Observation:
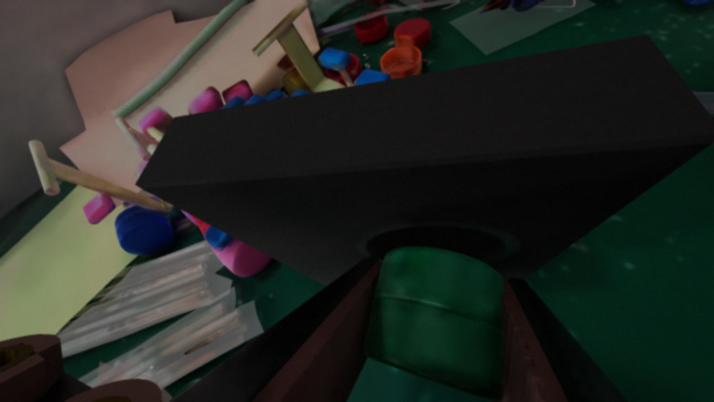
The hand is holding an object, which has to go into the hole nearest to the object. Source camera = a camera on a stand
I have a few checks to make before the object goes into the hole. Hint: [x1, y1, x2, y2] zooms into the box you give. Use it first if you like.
[260, 152, 510, 402]
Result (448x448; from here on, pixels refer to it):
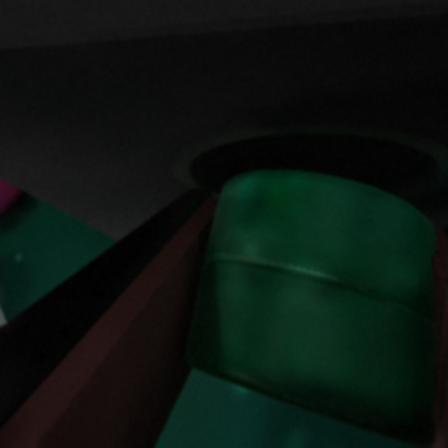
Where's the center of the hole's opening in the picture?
(306, 178)
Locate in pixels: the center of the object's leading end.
(320, 208)
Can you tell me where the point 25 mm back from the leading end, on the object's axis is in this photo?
(295, 389)
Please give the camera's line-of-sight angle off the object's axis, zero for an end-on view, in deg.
72°
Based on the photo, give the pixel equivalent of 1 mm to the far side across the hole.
1.9
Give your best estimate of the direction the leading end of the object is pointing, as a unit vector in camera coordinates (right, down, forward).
[0.29, -0.83, 0.47]
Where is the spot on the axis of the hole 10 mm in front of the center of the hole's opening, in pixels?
(309, 244)
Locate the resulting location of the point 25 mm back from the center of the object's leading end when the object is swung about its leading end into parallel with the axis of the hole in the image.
(332, 397)
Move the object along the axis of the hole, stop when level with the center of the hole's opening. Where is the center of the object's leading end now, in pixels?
(319, 183)
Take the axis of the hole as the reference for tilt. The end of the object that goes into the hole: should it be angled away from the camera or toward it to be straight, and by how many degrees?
Toward the camera, 5°
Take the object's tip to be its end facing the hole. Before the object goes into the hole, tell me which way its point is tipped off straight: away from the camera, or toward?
Away
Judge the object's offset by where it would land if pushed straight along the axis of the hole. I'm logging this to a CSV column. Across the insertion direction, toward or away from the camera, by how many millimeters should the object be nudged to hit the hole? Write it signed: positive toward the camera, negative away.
2.6
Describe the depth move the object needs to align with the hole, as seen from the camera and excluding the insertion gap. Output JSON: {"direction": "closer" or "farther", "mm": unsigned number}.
{"direction": "closer", "mm": 2.6}
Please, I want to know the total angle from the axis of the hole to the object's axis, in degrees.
12°
